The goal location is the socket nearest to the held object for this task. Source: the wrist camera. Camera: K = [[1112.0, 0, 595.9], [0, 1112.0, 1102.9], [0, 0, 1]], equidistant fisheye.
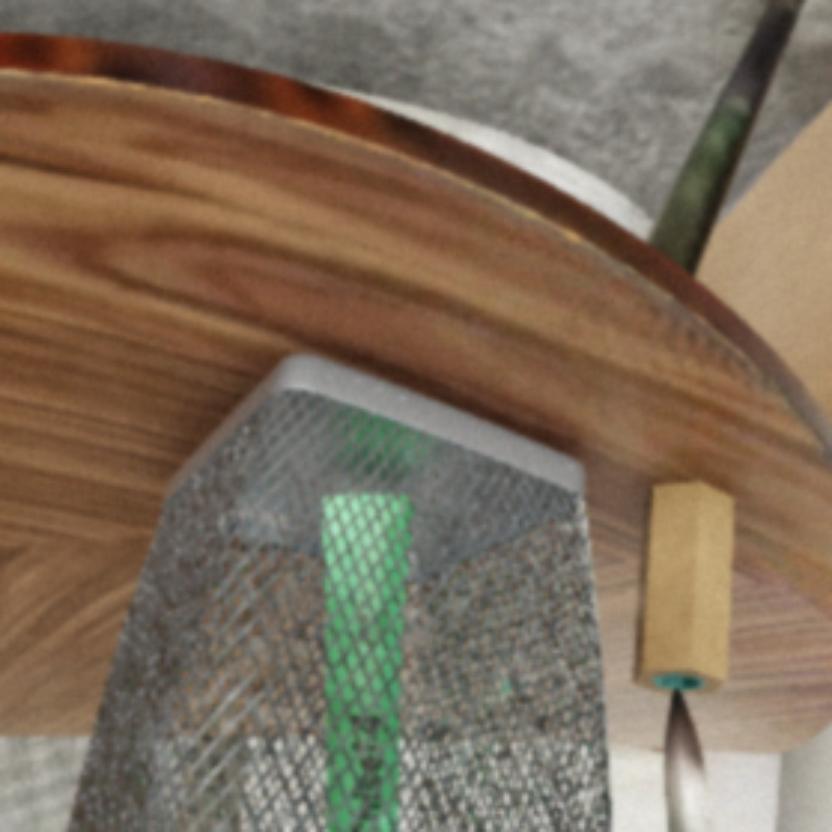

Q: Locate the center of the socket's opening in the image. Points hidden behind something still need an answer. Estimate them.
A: (678, 682)
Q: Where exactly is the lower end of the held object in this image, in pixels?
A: (676, 690)
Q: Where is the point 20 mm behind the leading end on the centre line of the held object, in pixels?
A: (683, 760)
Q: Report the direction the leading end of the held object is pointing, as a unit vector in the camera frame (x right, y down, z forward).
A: [-0.03, -0.91, 0.41]
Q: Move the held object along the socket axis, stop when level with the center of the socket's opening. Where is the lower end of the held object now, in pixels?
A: (677, 682)
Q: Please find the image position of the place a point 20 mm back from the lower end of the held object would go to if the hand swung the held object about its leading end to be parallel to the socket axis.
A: (671, 782)
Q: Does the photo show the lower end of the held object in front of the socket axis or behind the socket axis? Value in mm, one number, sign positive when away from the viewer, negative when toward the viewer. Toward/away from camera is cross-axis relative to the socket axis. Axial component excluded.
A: +0.2
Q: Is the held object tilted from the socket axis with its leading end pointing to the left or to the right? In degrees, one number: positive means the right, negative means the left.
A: -6
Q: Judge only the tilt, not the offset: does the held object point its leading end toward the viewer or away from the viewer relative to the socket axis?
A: Away
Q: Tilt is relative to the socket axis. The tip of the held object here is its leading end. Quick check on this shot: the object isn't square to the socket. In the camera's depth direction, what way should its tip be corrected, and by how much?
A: Toward the camera, 28°
